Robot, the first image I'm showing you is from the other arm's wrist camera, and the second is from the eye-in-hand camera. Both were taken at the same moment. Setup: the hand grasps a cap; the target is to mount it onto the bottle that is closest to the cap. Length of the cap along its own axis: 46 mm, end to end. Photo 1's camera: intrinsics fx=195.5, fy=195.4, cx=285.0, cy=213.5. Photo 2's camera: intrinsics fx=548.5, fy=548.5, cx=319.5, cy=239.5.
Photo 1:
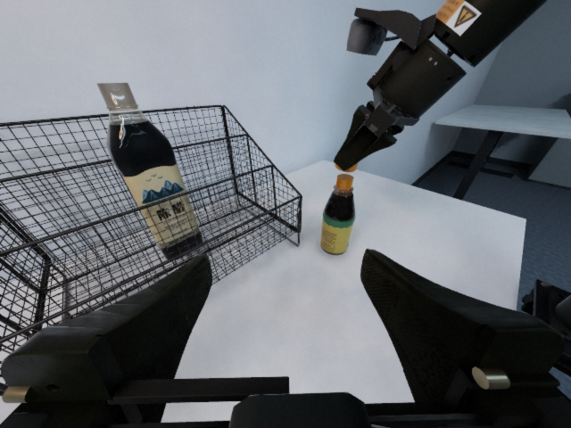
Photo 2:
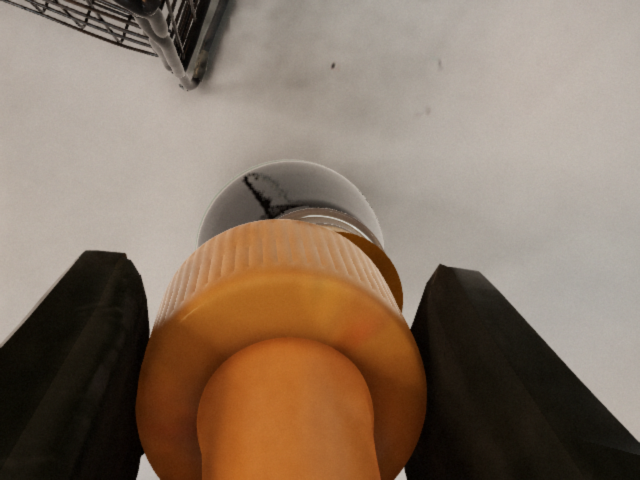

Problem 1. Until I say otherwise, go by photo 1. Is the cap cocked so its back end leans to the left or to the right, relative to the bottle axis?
Right
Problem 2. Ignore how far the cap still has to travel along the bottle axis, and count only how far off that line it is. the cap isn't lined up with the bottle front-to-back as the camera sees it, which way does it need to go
back, away from the camera
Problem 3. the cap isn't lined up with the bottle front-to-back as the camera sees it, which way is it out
forward, toward the camera
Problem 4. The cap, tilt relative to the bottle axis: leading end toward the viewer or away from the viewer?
Away
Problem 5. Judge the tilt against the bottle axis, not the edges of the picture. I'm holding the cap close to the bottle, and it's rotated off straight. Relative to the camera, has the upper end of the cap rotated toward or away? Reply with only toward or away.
toward
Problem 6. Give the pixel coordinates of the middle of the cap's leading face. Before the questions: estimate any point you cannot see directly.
[345, 166]
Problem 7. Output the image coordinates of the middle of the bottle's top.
[345, 177]
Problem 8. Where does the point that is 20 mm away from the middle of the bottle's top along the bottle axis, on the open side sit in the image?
[347, 164]
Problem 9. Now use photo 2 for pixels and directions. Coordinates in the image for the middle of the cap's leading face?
[278, 332]
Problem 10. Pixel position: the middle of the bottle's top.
[333, 303]
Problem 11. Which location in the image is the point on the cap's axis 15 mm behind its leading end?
[283, 389]
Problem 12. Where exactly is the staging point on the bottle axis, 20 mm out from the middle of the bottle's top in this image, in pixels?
[359, 334]
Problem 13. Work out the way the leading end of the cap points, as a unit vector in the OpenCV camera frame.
[-0.11, -0.25, 0.96]
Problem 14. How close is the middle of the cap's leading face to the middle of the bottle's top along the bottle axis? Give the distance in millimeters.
20 mm
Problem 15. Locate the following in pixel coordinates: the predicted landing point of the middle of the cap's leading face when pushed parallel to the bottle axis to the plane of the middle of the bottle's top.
[268, 300]
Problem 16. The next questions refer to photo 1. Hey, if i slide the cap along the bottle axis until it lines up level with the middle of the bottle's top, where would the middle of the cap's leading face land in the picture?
[343, 179]
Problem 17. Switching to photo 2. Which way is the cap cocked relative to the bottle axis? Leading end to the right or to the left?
Right
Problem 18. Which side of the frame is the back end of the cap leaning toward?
Left
